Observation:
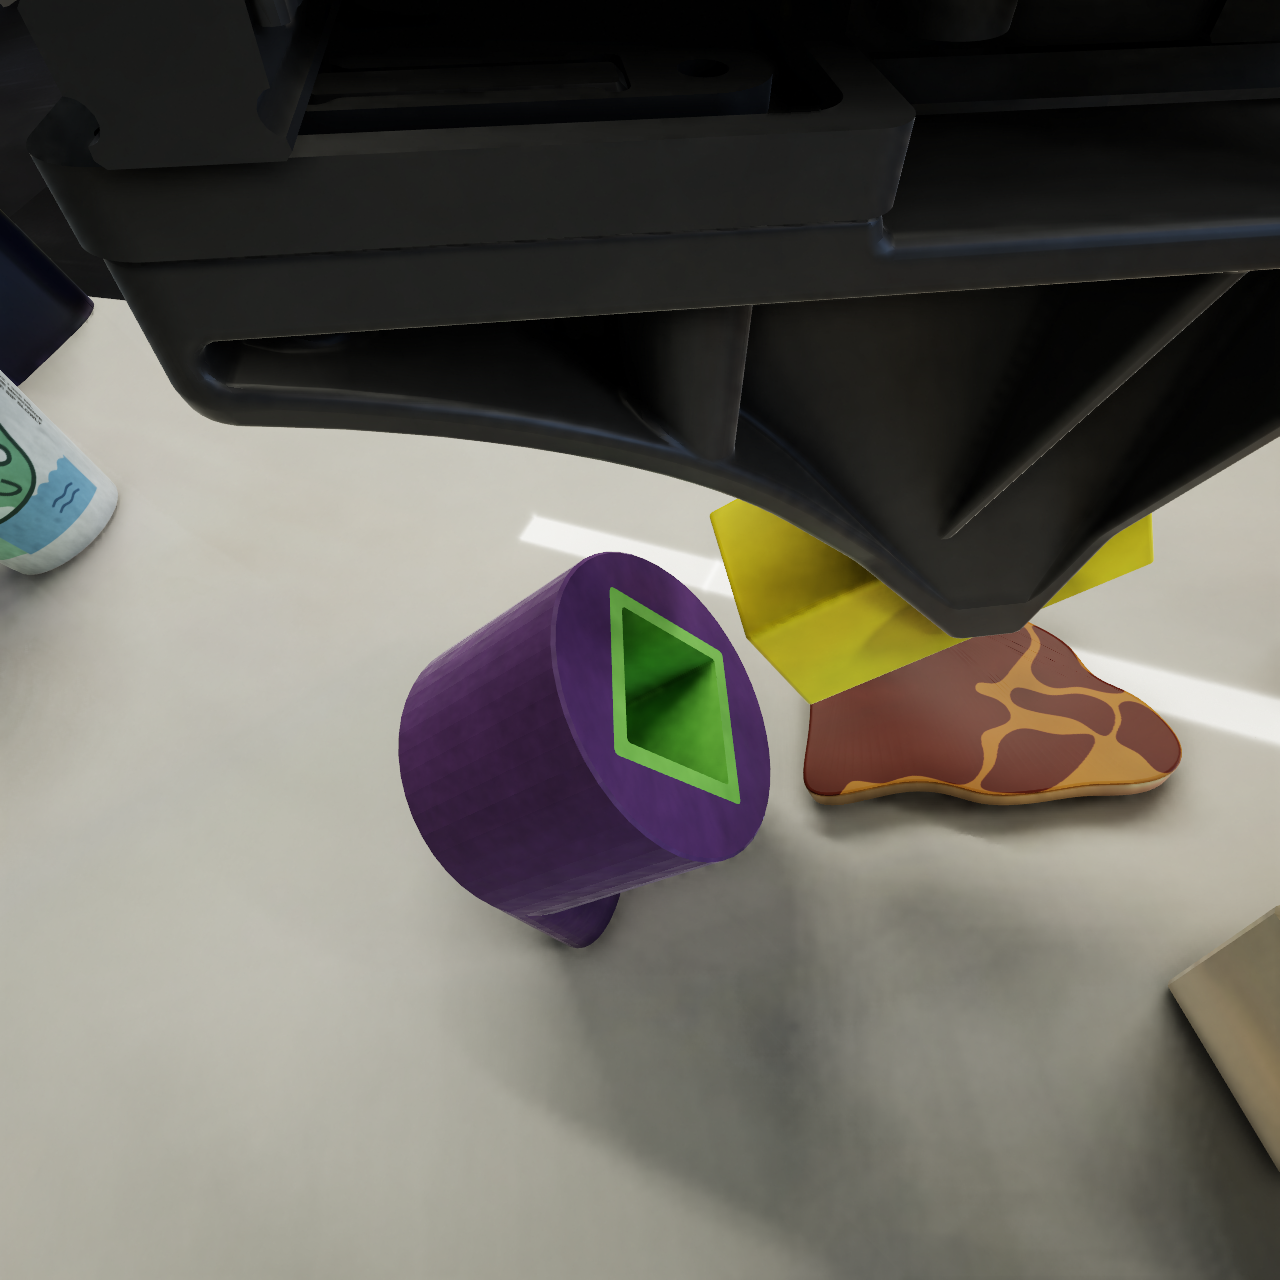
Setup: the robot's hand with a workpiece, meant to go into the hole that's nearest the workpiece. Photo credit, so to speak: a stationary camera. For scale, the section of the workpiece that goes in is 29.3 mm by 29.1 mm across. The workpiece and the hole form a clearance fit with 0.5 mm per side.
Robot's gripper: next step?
Swing the workpiece's rear end 14° toward the viewer, pivoting on its leading end. Shift the workpiece 7.5 mm toward the bottom of the picture and 0.8 mm away from the viewer. Then guide it straight in.
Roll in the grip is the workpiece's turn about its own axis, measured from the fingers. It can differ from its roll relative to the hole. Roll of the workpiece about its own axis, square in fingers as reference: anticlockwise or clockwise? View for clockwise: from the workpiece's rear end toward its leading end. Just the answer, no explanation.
anticlockwise
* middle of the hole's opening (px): (675, 696)
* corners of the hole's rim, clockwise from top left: (621, 605), (714, 659), (728, 785), (627, 741)
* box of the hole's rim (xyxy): [621, 605, 728, 785]
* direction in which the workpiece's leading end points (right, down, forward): [-0.84, 0.42, 0.34]
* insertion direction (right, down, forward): [-0.73, 0.40, 0.55]
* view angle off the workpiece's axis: 79°
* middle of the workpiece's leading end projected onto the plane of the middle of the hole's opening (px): (657, 664)
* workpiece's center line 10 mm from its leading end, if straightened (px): (804, 587)
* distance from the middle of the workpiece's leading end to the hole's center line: 7.5 mm
